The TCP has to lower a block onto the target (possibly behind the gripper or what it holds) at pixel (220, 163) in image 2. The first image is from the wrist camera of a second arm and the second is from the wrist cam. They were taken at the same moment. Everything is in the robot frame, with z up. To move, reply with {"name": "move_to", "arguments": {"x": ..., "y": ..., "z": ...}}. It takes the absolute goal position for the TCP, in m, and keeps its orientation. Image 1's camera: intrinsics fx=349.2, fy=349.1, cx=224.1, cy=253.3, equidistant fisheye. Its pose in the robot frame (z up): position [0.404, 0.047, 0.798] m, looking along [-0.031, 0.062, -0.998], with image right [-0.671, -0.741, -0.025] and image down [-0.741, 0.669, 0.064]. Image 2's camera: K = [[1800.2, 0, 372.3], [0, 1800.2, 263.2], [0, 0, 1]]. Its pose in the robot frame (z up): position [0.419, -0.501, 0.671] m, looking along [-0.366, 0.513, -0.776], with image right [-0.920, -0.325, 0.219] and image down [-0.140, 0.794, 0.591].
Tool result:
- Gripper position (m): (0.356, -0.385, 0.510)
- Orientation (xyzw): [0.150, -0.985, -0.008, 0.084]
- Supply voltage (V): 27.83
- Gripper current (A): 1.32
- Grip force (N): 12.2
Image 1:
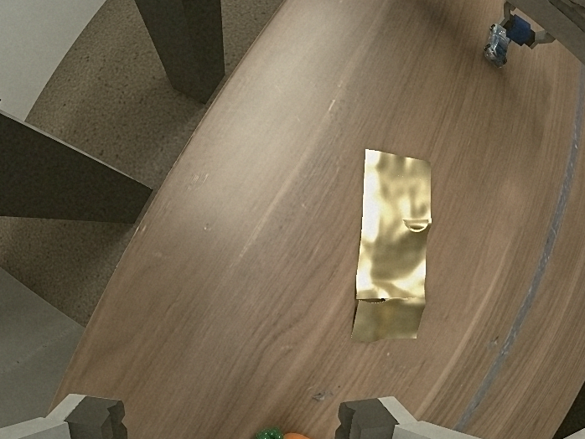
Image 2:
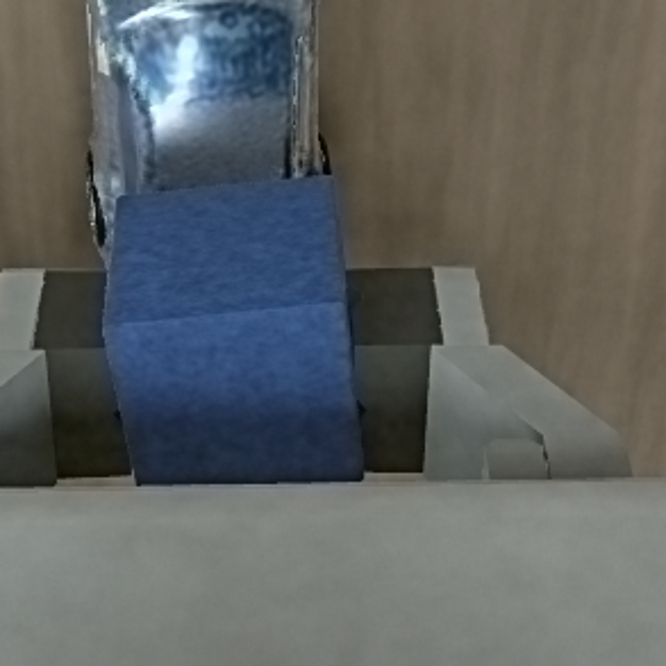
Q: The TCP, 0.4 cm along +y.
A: {"name": "move_to", "arguments": {"x": 0.356, "y": -0.381, "z": 0.510}}
